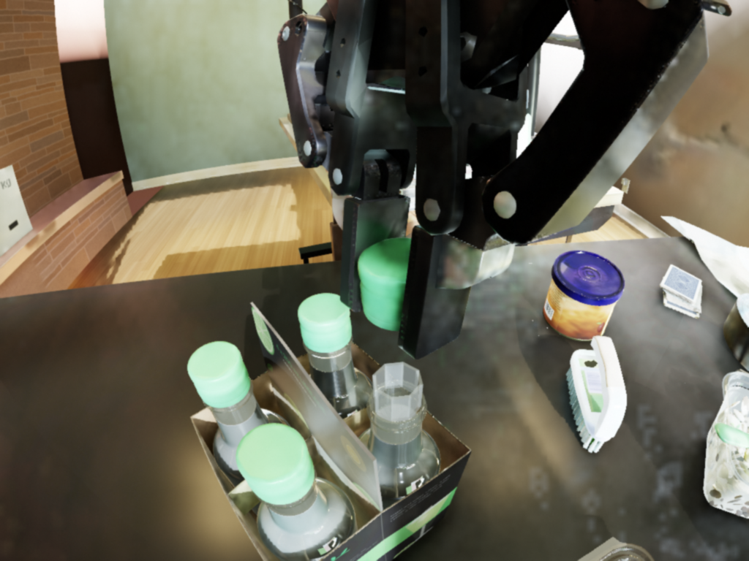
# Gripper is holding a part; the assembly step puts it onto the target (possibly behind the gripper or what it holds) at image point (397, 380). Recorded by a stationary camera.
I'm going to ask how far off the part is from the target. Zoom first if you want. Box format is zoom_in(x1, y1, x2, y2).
zoom_in(320, 210, 530, 420)
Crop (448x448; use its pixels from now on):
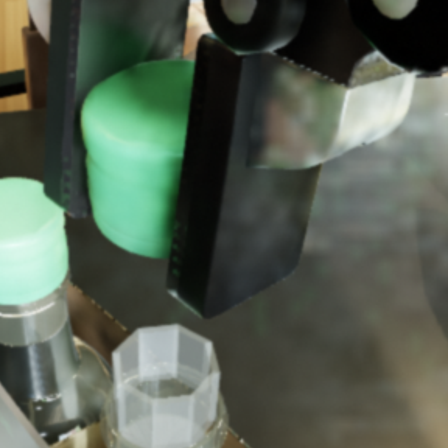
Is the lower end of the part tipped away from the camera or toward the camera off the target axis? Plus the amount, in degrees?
Away, 1.2°
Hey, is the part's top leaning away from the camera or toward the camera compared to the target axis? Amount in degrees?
Toward, 1.2°
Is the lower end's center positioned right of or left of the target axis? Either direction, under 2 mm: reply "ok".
ok
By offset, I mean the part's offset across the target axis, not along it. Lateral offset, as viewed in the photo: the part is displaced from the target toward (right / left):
Right
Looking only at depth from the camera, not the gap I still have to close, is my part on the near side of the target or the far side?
It's on the near side.
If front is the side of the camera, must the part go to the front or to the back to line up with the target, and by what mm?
To the back, 1.1 mm.
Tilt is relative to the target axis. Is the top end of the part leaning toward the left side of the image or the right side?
Left side
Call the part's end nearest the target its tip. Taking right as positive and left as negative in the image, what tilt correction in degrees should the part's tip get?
-3.0°
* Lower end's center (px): (175, 203)
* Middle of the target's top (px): (165, 363)
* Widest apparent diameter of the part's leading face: 165 px
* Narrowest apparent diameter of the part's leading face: 105 px
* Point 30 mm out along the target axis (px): (168, 240)
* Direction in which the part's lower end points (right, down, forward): [0.08, 0.81, 0.57]
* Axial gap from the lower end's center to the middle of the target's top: 38.4 mm
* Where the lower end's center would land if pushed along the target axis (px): (170, 367)
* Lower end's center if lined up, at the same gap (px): (169, 199)
